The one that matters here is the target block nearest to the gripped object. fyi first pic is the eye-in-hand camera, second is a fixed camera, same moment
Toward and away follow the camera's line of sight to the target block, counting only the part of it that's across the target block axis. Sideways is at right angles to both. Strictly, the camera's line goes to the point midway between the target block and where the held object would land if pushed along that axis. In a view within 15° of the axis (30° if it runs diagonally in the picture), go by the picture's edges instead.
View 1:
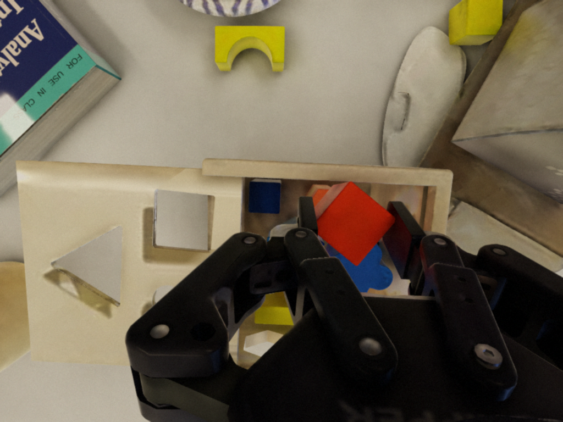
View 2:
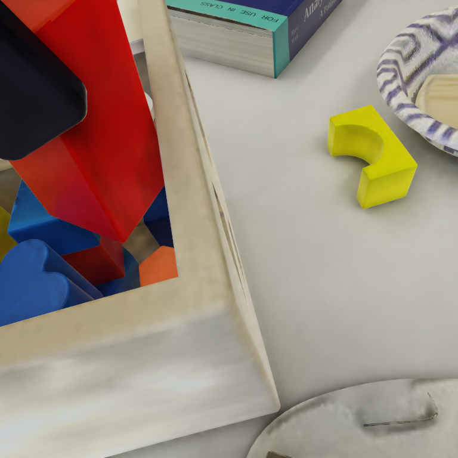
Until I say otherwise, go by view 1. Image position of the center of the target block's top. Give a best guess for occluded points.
[326, 204]
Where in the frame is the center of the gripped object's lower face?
[336, 215]
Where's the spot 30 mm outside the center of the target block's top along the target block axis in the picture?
[331, 210]
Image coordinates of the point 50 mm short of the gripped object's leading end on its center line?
[351, 222]
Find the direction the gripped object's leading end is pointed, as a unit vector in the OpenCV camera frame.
[0.01, -0.05, 1.00]
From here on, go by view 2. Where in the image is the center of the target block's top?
[165, 270]
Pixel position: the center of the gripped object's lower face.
[112, 195]
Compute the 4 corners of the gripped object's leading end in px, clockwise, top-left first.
[101, 154], [173, 176], [124, 245], [48, 215]
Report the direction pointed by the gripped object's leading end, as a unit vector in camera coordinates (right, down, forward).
[0.08, 0.56, 0.82]
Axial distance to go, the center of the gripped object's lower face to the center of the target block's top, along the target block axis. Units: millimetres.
54.3 mm
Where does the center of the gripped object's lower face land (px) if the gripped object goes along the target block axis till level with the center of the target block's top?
[165, 270]
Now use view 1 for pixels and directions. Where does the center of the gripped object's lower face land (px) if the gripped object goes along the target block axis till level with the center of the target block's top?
[325, 204]
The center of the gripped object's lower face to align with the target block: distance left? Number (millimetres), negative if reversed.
-0.2
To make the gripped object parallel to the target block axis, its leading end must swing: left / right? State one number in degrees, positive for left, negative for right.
0
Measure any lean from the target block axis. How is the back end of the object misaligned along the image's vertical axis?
Tilted up
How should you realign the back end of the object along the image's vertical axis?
Tilt it down
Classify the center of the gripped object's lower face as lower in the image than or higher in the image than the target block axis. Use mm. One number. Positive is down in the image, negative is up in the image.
-0.1
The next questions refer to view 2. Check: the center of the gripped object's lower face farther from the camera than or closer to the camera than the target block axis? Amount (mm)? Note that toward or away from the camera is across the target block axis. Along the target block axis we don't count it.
Farther, 0.2 mm
